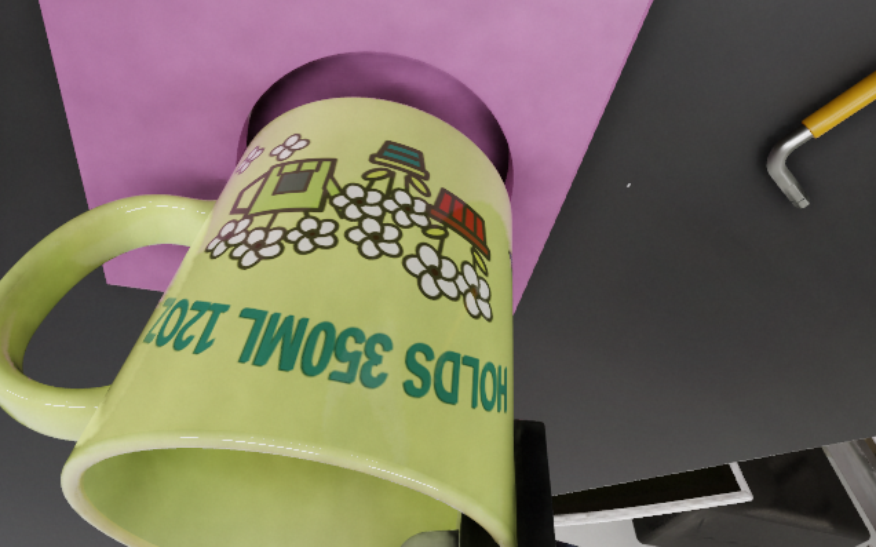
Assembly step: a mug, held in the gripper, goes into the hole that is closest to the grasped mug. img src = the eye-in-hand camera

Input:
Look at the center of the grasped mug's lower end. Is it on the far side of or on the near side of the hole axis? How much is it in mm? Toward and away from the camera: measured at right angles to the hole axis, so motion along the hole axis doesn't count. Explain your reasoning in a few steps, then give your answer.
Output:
Leading end at (375, 216), hole at (376, 188)
Gap along the axis ≈ 7.0 mm
Pushed straight in, it lands at (377, 203)
Its miss has a component of 15.1 px to the far side
Scale that way ≈ 2.62 px/mm
Offset = 15.1 / 2.62 = 5.8 mm
Answer: far side, 5.8 mm
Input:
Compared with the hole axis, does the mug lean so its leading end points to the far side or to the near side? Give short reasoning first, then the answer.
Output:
If it were straight, the mug would be seen about 37° from end-on
It's seen about 43° from end-on
Its back end leans 43 - 37 = 6° to the far side, so its leading end points to the near side
Answer: near side
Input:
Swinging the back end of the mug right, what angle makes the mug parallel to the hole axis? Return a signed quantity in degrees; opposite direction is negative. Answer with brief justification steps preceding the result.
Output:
Leading end at (375, 216)
50 mm back along its center line: (342, 349)
If it were straight, that would be at (361, 338)
The difference has a component of 17.8 px left
At about 4.08 px/mm, that's 17.8 / 4.08 = 4.4 mm
Its back end leans asin(4.4 / 50) = 5° that way, so its leading end points right
Answer: 5
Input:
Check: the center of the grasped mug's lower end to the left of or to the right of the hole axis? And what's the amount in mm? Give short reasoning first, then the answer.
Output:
Leading end at (375, 216), hole at (376, 188)
Gap along the axis ≈ 7.0 mm
Pushed straight in, it lands at (377, 203)
Its miss has a component of 2.4 px right
Scale that way ≈ 3.18 px/mm
Offset = 2.4 / 3.18 = 0.8 mm
Answer: right, 0.8 mm
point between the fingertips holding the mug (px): (500, 440)
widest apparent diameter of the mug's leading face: 275 px
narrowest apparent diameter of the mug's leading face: 202 px
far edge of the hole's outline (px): (365, 286)
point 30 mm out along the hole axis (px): (369, 249)
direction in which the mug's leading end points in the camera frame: [0.09, -0.73, 0.68]
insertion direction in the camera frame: [-0.01, -0.67, 0.74]
